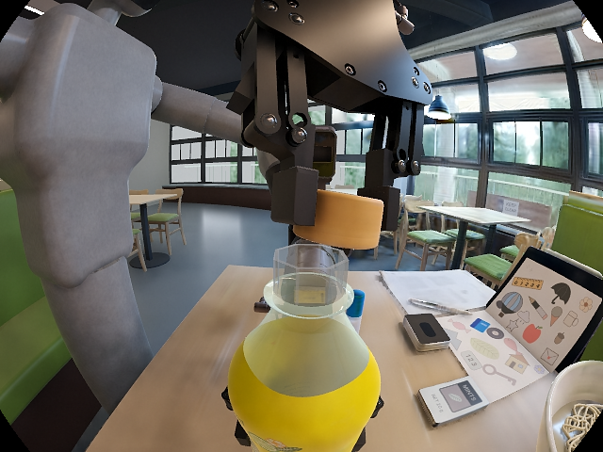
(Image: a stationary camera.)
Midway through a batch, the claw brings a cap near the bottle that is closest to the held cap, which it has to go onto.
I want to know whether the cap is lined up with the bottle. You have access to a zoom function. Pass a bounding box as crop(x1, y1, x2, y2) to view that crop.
crop(220, 130, 390, 300)
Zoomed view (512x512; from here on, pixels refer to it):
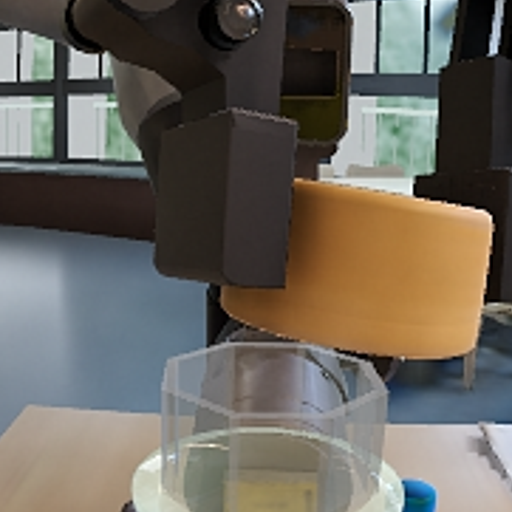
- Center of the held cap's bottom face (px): [347, 323]
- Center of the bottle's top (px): [272, 375]
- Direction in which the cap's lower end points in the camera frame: [-0.15, 0.98, 0.15]
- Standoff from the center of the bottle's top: 3.8 mm

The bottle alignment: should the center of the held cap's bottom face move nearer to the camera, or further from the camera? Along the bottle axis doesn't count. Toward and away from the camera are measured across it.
Nearer

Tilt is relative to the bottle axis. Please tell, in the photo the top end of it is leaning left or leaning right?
right

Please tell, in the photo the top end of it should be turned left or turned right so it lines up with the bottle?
left

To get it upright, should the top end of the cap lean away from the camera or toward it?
toward

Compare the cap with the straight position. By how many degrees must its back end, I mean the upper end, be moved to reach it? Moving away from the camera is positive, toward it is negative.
-5°
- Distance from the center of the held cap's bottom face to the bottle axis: 12.5 mm
